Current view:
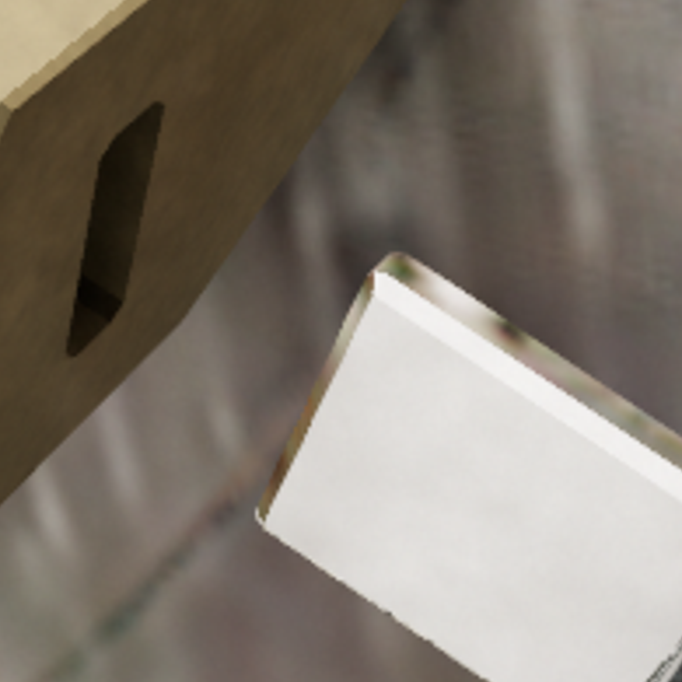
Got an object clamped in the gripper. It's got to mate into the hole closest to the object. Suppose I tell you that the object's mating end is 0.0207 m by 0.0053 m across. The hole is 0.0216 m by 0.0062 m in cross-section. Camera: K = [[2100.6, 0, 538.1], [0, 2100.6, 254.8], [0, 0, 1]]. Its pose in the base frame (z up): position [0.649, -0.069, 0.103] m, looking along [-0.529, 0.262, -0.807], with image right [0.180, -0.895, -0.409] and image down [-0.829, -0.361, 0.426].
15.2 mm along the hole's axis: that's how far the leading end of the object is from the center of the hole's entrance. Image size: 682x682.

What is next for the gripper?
Tilt the object's tail end 5° toward the camera, pivoting on its leading end. Twist it 18° counterclockwise, as seen from its tail end. Shift the object 0.5 mm up in the image. Then slide it straight in.
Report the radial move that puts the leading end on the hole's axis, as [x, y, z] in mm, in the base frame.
[0.5, -0.1, -0.2]
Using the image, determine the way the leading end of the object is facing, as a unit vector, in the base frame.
[0.28, 0.96, 0.06]
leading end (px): [312, 379]
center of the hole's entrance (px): [112, 236]
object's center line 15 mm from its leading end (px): [521, 518]
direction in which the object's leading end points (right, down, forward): [-0.83, -0.55, 0.06]
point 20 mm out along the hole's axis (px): [383, 415]
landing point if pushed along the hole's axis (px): [108, 244]
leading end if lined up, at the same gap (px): [317, 371]
